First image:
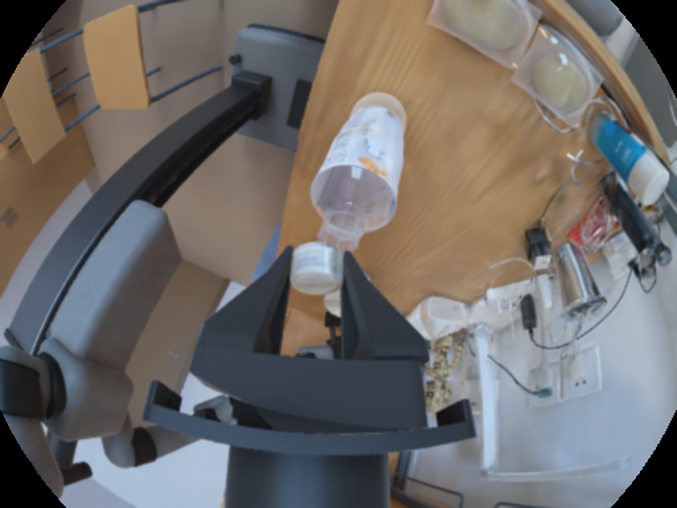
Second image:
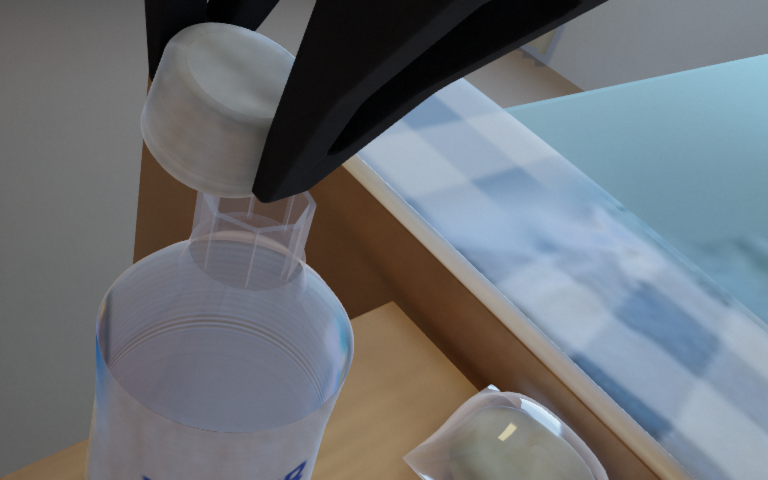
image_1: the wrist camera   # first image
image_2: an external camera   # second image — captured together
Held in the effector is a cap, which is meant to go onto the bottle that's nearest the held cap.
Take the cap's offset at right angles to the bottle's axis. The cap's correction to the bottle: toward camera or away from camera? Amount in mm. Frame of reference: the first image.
Toward camera, 6 mm.
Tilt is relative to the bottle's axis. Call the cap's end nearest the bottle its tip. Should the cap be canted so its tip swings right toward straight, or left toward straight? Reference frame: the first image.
Right
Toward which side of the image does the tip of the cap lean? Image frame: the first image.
Left
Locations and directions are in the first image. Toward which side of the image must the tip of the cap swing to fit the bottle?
Right
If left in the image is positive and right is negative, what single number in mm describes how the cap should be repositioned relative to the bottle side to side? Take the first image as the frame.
-8 mm
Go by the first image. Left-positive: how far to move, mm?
-8 mm
